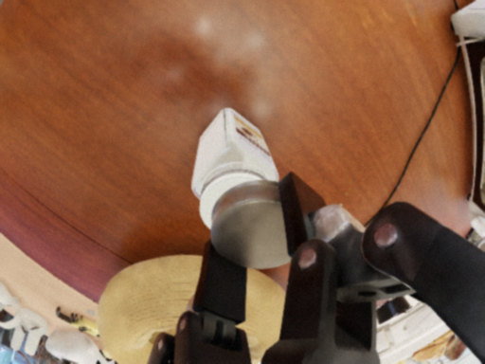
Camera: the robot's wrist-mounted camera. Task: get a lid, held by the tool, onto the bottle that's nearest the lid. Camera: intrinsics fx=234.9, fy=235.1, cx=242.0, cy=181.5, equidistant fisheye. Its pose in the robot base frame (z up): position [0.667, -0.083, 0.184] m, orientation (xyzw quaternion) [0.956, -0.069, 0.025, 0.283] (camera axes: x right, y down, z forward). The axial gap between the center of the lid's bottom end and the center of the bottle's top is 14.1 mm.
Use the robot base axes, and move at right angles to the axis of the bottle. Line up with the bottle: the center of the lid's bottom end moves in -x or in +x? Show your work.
Move right ≈ -9.8 mm, along [1.00, 0.02, 0.00]
Move away from the camera ≈ 4.0 mm, along [0.02, -1.00, 0.00]
x: -9.8 × 1.0 + 4.0 × 0.02 = -9.7 mm
So: -x
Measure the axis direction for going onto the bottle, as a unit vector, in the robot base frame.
[0.00, 0.00, -1.00]
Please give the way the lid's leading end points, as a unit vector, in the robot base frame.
[0.12, 0.00, -0.99]
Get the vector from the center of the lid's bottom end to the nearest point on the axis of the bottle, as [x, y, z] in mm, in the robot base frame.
[-9.7, -4.3, 0.0]
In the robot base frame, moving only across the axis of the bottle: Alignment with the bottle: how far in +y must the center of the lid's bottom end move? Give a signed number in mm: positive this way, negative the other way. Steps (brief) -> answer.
Move right ≈ -9.8 mm, along [1.00, 0.02, 0.00]
Move away from the camera ≈ 4.0 mm, along [0.02, -1.00, 0.00]
y: -9.8 × 0.02 + 4.0 × -1.0 = -4.2 mm
So: -4.2
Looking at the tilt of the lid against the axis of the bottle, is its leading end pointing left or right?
Right
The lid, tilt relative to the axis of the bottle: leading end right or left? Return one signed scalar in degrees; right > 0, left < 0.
7
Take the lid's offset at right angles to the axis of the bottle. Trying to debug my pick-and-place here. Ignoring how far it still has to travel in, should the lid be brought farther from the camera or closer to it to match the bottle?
Farther
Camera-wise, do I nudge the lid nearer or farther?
farther
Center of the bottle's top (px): (238, 211)
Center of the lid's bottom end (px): (260, 220)
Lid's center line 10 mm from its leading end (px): (261, 236)
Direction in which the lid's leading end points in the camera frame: [0.03, -0.55, 0.84]
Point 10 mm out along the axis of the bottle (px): (239, 224)
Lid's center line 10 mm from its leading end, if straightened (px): (264, 236)
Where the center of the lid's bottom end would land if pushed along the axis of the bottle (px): (256, 201)
